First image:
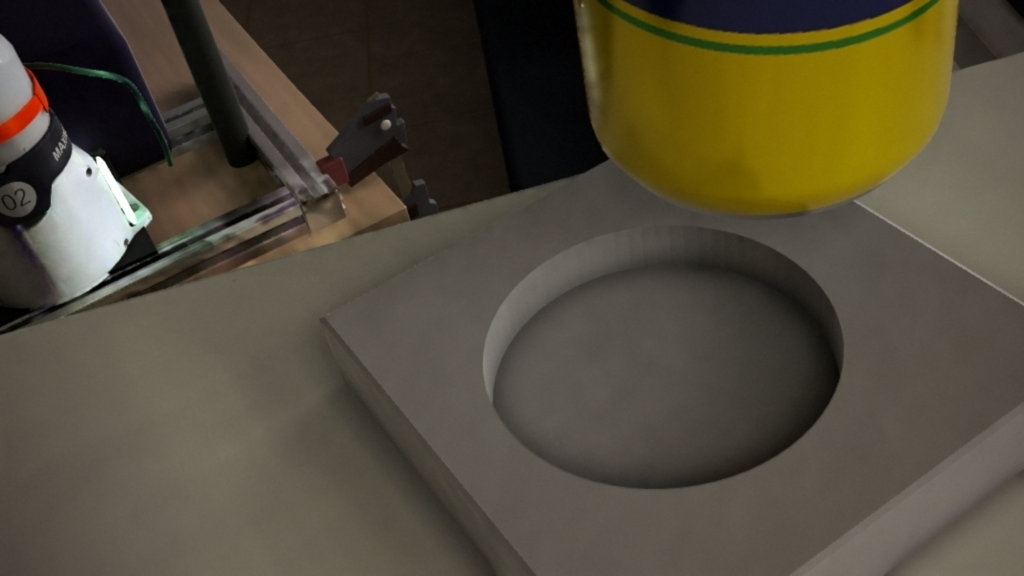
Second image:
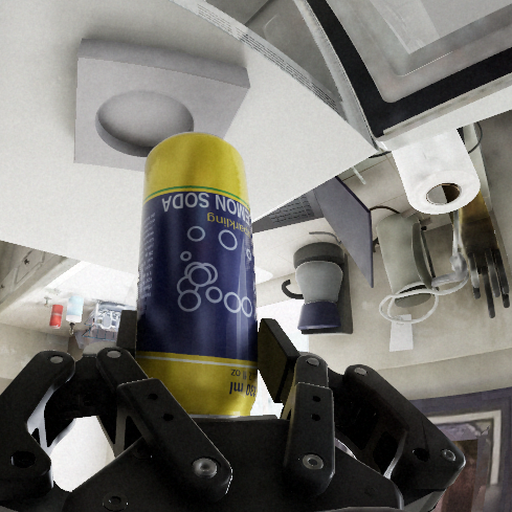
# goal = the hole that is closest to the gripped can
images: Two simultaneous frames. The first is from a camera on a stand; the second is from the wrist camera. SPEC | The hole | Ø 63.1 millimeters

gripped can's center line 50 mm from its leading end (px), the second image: [196, 232]
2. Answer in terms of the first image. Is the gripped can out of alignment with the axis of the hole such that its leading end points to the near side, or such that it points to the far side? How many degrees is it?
near side, 1°
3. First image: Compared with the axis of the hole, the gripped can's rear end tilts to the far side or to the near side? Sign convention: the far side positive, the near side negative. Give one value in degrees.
1
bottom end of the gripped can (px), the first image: [763, 129]
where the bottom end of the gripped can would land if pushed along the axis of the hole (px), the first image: [763, 245]
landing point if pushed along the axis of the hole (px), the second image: [193, 128]
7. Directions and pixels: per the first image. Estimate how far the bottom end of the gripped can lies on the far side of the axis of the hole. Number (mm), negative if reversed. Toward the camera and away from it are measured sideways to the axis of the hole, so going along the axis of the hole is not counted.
24
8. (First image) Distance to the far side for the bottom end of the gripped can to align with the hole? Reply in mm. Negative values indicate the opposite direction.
-24
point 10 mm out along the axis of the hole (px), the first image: [654, 302]
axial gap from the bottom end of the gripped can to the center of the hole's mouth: 27 mm
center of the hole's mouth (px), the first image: [658, 342]
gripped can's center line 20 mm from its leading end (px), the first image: [761, 27]
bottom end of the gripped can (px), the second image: [194, 160]
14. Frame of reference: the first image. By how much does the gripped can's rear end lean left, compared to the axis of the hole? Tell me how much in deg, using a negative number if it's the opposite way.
1
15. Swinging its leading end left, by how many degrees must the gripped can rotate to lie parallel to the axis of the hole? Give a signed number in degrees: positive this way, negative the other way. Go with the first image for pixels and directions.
1
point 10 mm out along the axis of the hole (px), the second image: [143, 137]
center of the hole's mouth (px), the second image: [144, 126]
